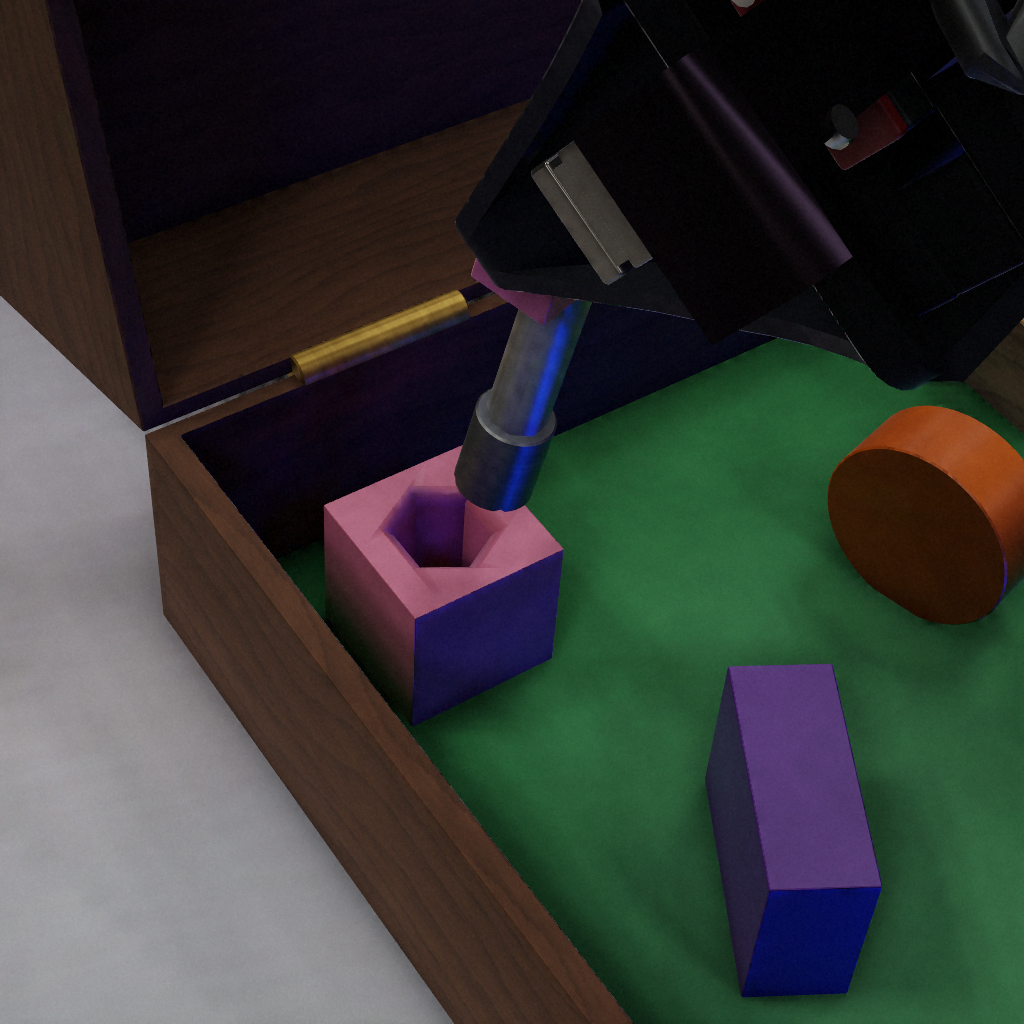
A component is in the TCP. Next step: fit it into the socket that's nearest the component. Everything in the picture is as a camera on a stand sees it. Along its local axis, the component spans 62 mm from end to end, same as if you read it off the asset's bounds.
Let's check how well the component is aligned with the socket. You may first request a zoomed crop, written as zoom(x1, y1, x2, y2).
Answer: zoom(200, 210, 780, 790)
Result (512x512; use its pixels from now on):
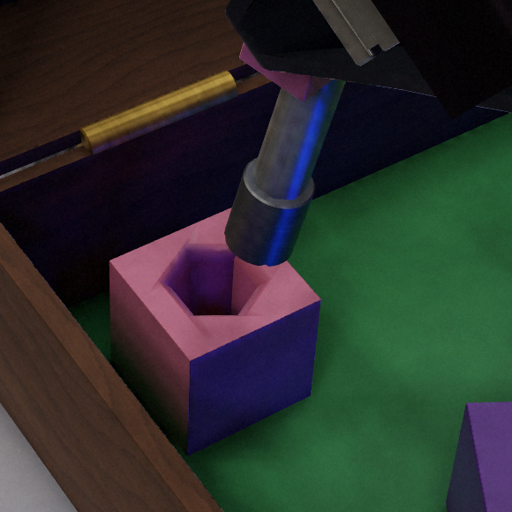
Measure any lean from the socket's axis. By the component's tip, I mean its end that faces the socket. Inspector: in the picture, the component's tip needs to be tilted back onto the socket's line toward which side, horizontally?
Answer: Right
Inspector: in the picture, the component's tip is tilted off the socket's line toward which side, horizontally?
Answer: Left
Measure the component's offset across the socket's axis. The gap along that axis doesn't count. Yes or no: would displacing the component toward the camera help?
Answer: No
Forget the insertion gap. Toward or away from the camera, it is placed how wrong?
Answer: Too much toward the camera
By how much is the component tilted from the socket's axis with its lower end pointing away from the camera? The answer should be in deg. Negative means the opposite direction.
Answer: 0
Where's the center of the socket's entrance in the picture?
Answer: (215, 279)
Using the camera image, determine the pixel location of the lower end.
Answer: (258, 240)
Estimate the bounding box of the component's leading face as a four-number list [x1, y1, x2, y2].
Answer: [223, 214, 293, 267]
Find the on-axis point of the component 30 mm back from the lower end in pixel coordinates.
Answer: (305, 105)
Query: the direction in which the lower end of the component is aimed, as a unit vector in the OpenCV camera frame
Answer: [-0.24, 0.65, 0.72]
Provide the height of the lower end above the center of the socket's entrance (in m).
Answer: 0.016 m
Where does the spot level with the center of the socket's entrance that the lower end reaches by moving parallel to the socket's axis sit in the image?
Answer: (254, 309)
